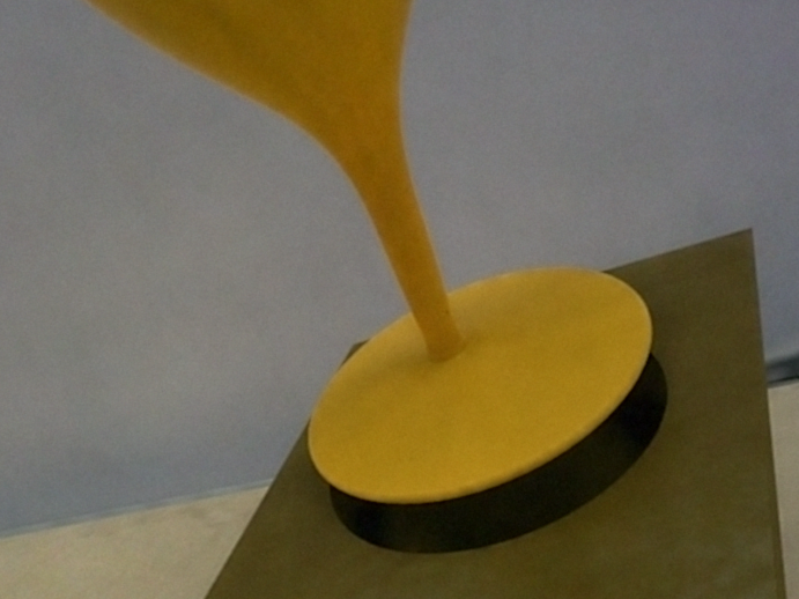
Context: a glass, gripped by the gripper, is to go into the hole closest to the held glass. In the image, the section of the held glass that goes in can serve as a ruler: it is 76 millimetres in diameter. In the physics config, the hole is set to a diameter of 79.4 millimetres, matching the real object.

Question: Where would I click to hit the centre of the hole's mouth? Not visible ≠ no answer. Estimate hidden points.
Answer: (475, 427)
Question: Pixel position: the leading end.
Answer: (459, 380)
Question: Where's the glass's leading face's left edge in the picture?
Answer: (311, 446)
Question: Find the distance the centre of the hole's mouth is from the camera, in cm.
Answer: 14.7 cm
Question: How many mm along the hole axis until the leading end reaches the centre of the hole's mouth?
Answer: 13.6 mm
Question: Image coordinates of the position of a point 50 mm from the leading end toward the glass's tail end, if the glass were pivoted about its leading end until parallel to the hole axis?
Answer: (366, 150)
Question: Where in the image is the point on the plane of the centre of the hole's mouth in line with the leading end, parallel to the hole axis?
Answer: (477, 425)
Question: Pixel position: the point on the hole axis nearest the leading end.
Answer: (456, 382)
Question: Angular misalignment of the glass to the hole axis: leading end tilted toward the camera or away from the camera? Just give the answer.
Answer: Away
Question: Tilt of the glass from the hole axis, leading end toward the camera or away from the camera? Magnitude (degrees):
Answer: Away, 3.6°
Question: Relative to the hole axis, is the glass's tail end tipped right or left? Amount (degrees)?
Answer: Right, 0.7°
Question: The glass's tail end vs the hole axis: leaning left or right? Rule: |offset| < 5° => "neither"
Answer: neither
